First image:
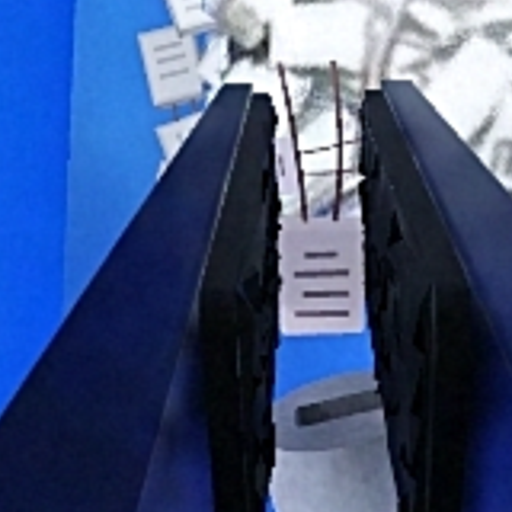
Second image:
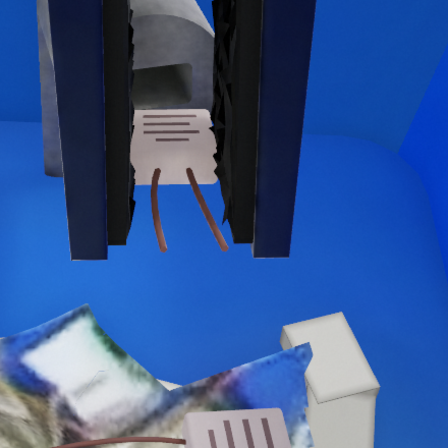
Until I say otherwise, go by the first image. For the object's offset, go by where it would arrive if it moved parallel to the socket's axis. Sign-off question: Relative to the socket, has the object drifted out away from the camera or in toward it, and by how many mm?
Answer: In toward the camera, 1.7 mm
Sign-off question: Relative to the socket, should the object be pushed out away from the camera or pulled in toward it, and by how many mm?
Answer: Out away from the camera, 1.7 mm
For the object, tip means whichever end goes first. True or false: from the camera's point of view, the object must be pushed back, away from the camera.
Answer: True
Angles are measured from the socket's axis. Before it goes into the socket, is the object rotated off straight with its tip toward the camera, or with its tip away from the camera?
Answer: It's rotated with its tip away from the camera.
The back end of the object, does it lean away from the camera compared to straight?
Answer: No
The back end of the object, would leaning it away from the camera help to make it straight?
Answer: Yes
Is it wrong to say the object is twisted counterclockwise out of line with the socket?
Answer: Yes
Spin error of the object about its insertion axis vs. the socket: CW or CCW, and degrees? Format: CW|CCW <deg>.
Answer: CW 2
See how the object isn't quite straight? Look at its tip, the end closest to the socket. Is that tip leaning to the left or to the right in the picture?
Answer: Left
